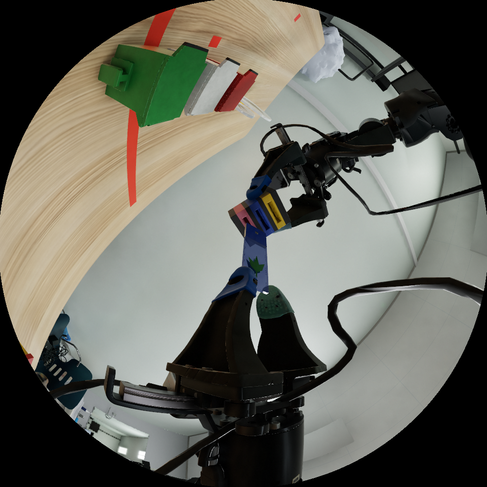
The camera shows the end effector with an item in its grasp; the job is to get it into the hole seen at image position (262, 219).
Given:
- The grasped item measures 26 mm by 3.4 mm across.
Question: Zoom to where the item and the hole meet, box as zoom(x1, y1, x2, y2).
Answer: zoom(210, 210, 310, 310)
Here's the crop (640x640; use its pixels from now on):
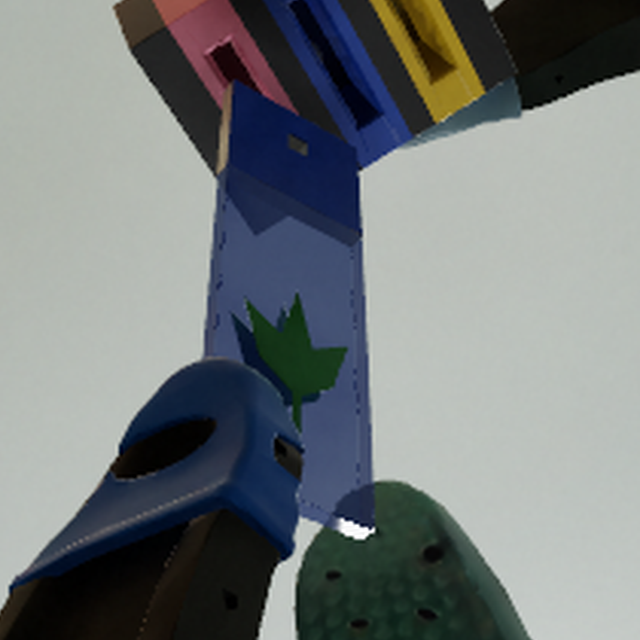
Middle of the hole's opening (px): [335, 60]
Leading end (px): [292, 120]
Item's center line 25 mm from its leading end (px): [291, 220]
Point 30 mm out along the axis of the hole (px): [392, 125]
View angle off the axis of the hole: 25.8°
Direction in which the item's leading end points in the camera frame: [0.06, -0.68, 0.73]
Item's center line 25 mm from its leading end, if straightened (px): [334, 182]
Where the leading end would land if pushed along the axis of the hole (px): [284, 108]
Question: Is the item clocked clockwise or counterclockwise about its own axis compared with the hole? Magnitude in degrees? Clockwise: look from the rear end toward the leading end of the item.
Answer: Counterclockwise, 28.2°
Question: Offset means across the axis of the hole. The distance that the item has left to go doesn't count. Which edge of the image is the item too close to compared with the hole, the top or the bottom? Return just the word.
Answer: bottom
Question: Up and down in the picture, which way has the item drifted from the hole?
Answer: Down
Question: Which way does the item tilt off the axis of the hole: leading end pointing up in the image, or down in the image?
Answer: Up
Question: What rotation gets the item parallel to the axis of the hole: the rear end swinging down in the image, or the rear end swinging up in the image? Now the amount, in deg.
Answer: Up, 15.7°
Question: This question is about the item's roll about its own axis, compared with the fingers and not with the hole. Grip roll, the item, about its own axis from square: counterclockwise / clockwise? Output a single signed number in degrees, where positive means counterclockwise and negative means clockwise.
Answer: +14.3
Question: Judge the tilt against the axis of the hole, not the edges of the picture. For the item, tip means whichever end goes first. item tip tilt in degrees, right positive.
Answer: 14.0
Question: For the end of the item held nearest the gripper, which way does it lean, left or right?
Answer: left
